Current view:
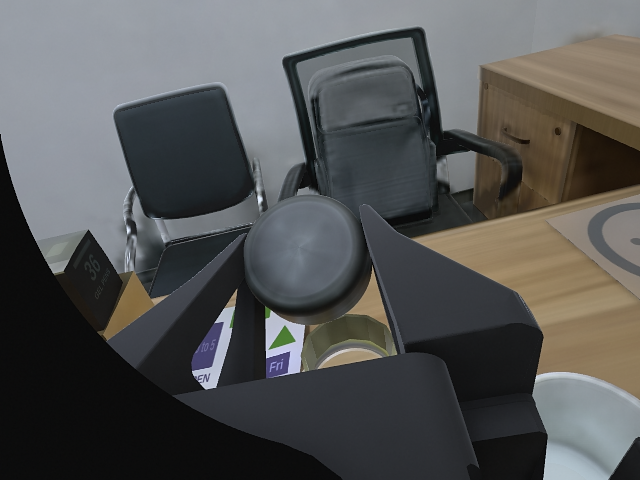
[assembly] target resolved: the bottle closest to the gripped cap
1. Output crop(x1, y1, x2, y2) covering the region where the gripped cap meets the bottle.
crop(180, 180, 480, 480)
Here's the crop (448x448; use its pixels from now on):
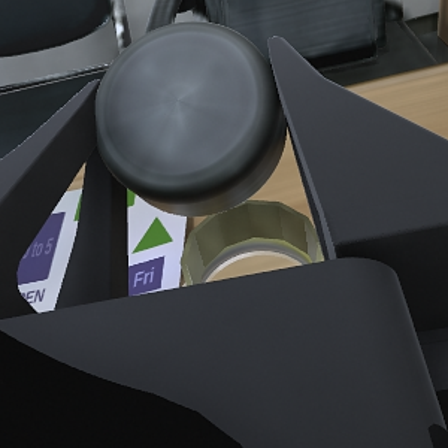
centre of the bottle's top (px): (250, 253)
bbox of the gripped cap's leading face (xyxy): [116, 50, 287, 217]
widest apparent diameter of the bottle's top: 144 px
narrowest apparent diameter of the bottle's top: 117 px
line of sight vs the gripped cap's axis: 24.3°
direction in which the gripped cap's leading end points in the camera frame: [0.23, 0.39, 0.89]
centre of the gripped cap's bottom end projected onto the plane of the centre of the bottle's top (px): (221, 217)
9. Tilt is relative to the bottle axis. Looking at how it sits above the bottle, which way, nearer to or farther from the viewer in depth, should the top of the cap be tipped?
Away from the viewer
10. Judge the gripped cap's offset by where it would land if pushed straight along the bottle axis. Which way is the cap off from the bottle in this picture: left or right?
left
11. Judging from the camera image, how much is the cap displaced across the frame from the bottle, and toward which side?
5.1 mm toward the left
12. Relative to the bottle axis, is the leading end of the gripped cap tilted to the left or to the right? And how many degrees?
right, 8.4°
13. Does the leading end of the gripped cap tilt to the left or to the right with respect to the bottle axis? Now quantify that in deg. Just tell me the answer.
right, 8.4°
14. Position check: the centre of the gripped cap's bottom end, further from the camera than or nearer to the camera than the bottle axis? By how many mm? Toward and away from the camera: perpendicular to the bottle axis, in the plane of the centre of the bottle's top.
further, 13.8 mm
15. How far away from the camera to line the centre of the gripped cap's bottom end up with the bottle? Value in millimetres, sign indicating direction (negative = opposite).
-13.8
